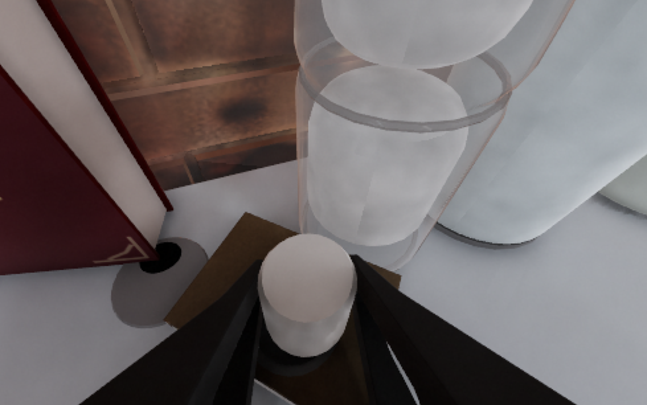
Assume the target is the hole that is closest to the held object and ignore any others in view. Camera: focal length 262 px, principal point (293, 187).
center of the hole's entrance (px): (293, 313)
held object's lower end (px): (306, 306)
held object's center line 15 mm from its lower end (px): (306, 291)
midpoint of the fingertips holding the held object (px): (306, 269)
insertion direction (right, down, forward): [0.02, 0.67, 0.74]
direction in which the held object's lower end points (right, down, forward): [0.02, 0.72, 0.69]
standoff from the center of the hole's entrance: 4.0 mm
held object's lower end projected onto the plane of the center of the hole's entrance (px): (306, 309)
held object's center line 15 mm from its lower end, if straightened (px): (306, 293)
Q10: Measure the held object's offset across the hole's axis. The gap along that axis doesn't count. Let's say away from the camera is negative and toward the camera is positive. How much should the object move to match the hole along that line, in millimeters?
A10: +1.6 mm
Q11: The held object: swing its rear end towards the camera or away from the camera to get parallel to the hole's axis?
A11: towards
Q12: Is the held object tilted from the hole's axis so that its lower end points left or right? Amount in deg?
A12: 0°
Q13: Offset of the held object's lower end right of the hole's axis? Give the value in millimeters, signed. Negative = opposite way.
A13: 5.6
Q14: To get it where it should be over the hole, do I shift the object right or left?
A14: left
